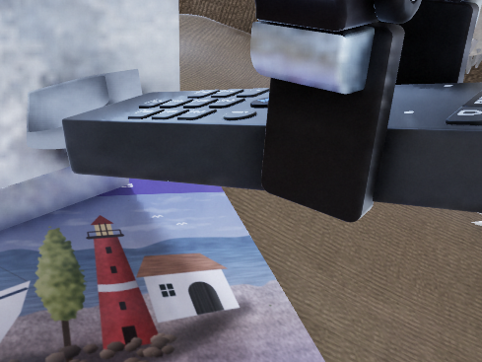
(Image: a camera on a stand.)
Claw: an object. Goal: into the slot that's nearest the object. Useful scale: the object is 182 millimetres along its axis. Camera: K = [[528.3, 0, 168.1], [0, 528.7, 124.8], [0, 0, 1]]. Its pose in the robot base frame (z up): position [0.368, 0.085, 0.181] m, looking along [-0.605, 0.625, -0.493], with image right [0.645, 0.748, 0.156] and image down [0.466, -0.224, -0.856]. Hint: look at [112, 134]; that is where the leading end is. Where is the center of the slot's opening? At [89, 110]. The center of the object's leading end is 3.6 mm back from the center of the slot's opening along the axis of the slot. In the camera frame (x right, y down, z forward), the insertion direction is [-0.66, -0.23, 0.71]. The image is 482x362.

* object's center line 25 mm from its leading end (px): [163, 136]
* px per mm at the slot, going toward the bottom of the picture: 2.9
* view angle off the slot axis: 36.2 degrees
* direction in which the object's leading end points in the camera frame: [-0.72, -0.01, 0.69]
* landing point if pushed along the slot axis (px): [106, 132]
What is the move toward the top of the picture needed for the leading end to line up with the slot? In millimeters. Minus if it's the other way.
4.8
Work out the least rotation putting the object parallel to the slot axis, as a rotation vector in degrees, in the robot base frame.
[2, 12, -6]
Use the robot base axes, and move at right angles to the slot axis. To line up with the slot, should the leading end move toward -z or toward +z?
+z
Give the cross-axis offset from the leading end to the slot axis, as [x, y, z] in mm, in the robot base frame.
[-2.4, -6.7, 9.3]
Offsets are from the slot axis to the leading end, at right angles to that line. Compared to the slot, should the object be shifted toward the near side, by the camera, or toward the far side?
Toward the near side, 10.7 mm.
